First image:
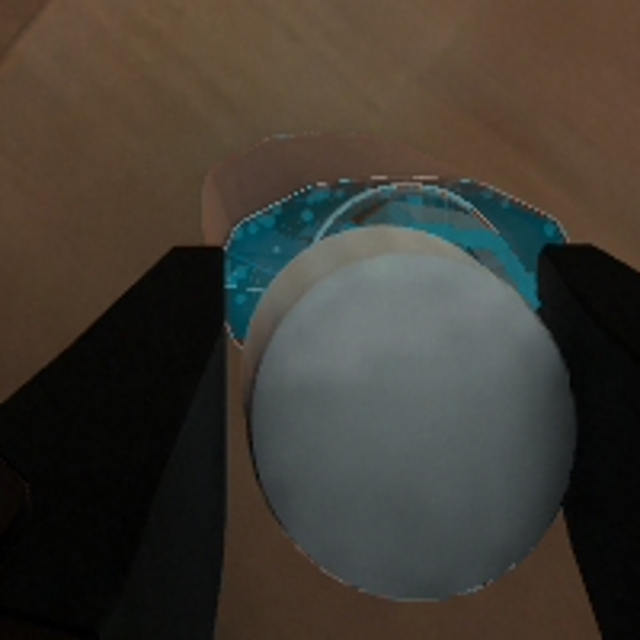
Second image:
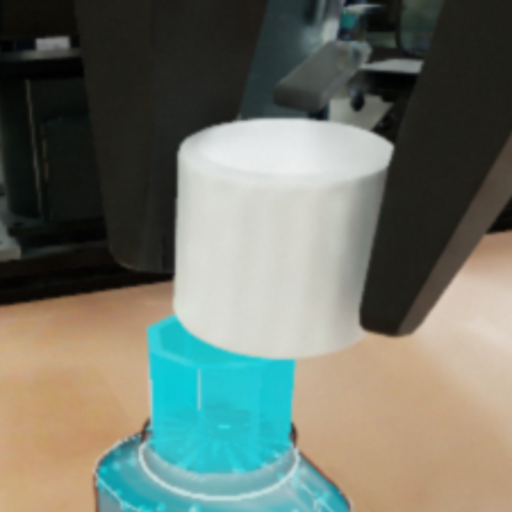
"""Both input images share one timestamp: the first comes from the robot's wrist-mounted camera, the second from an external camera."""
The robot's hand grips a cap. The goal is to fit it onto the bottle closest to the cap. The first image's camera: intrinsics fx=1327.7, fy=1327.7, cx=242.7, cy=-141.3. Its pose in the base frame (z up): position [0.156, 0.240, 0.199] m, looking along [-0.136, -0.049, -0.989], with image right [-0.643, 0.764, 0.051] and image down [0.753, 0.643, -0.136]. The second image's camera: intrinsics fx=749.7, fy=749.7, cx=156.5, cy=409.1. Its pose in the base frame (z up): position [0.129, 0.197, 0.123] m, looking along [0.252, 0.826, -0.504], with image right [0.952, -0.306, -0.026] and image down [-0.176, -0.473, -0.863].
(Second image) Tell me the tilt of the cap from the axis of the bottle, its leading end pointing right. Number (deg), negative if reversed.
-1
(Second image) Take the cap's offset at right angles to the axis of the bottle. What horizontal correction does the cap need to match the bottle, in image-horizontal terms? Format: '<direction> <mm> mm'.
left 6 mm
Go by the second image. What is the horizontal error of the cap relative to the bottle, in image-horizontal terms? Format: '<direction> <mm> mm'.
right 6 mm
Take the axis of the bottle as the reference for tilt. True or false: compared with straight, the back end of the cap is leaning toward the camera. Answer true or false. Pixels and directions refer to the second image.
true
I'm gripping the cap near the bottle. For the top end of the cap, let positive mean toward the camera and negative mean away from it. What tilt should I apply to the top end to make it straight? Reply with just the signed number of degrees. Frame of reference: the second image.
-5
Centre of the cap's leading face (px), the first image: (385,375)
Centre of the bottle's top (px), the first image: (444,328)
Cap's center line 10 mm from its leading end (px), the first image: (399,399)
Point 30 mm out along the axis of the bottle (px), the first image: (543,434)
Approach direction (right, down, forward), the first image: [-0.05, 0.14, 0.99]
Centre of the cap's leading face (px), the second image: (274,307)
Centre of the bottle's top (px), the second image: (219,336)
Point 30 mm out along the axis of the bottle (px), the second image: (224,56)
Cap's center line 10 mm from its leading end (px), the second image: (280,224)
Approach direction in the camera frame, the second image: [0.03, 0.86, 0.50]
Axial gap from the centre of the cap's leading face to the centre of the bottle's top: 4 mm
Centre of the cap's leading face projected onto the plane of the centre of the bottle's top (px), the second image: (272,337)
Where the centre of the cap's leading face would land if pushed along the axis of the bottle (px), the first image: (378,364)
